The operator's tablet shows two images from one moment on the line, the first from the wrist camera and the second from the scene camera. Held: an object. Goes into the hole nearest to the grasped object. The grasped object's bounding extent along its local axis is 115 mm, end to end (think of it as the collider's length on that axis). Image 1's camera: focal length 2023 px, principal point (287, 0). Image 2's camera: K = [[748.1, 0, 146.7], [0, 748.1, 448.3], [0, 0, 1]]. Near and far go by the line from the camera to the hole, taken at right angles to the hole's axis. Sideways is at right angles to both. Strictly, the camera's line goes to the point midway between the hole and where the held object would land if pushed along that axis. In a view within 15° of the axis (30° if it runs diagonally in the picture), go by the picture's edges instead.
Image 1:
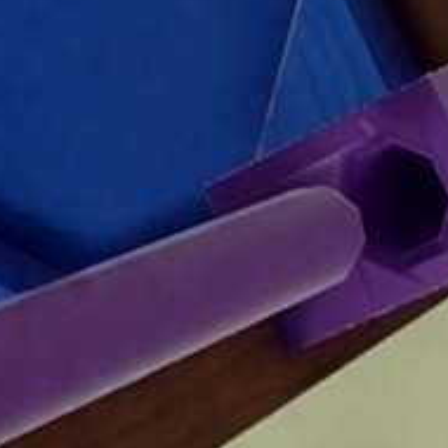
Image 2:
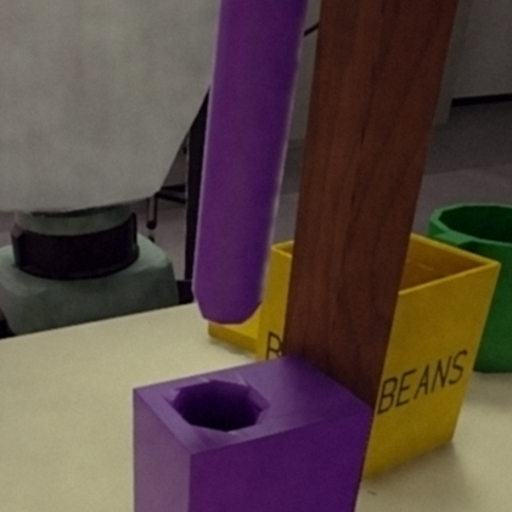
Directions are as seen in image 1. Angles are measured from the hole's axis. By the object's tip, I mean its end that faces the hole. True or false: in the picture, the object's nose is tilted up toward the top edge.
False

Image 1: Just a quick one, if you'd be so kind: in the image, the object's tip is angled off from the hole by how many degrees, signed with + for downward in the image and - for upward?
+2°

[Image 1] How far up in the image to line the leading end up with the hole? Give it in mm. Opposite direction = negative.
-0.3

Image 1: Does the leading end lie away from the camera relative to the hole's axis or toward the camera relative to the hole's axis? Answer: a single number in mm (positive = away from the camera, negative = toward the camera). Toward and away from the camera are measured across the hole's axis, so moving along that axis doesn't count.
-0.5

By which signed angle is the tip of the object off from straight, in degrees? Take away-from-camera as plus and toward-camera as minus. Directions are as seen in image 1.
-2°

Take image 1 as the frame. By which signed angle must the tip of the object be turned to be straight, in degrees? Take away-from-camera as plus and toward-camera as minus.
+2°
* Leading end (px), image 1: (332, 228)
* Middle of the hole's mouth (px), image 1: (391, 202)
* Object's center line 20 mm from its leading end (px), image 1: (223, 275)
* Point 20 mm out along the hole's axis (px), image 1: (303, 246)
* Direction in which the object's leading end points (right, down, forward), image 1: [0.50, -0.11, 0.86]
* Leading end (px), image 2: (225, 315)
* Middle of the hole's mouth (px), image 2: (220, 404)
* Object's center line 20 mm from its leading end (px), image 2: (243, 162)
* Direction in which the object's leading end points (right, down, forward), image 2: [-0.05, 0.82, 0.57]
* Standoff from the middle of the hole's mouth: 14.3 mm
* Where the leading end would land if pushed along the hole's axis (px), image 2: (218, 406)
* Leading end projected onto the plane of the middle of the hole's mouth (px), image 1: (393, 197)
